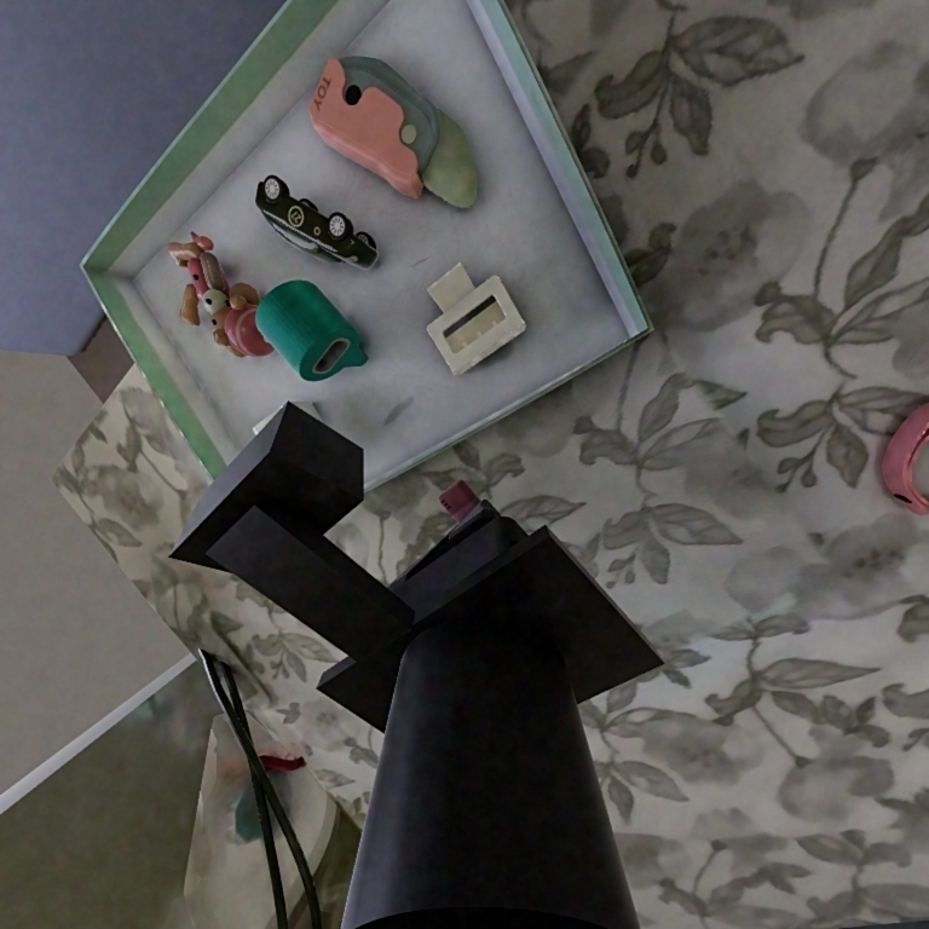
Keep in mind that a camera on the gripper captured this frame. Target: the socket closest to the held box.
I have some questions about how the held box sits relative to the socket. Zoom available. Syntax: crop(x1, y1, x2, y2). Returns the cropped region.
crop(250, 260, 490, 500)
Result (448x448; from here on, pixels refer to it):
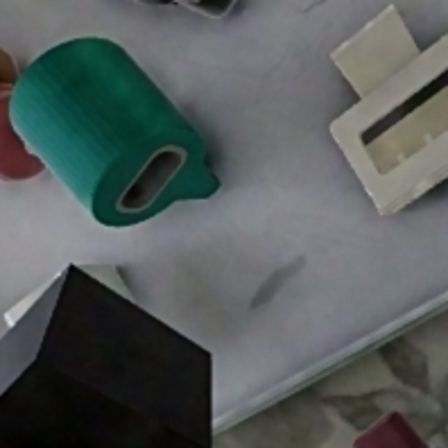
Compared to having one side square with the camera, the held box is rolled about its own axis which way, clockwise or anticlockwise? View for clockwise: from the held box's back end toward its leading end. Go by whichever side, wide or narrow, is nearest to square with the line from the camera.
Anticlockwise
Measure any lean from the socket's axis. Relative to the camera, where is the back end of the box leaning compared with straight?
Away from the camera
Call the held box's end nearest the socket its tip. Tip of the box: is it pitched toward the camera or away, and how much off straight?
Toward, 5°
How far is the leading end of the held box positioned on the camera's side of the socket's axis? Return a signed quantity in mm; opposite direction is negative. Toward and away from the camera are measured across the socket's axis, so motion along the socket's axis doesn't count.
-11.3
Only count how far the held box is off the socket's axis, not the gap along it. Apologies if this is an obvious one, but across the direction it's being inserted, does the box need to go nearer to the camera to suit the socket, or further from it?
nearer
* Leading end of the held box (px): (371, 426)
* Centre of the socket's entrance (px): (151, 180)
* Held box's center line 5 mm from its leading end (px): (381, 437)
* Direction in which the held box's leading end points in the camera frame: [-0.65, -0.75, -0.11]
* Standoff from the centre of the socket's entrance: 103.1 mm
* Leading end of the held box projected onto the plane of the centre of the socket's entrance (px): (163, 194)
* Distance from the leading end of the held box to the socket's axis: 11.3 mm
